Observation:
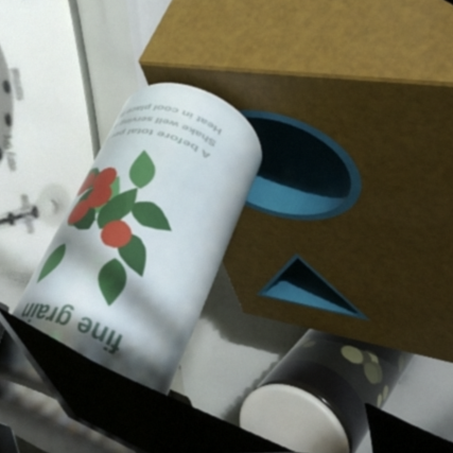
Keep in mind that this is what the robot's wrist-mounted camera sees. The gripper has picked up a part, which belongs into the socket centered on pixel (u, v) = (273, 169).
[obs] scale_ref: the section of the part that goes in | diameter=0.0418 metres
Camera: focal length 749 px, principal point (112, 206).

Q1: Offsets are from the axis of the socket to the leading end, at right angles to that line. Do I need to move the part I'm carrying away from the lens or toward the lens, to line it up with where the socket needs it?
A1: I need to move it away from the lens.
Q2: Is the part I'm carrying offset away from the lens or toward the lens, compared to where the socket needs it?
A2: It's offset toward the lens.
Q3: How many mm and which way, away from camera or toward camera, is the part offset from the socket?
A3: 4.3 mm toward the camera.
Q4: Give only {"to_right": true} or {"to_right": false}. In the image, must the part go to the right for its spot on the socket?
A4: {"to_right": true}
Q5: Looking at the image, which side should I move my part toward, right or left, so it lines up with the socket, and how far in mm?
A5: Right, 24.5 mm
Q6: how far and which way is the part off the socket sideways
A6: 24.5 mm left
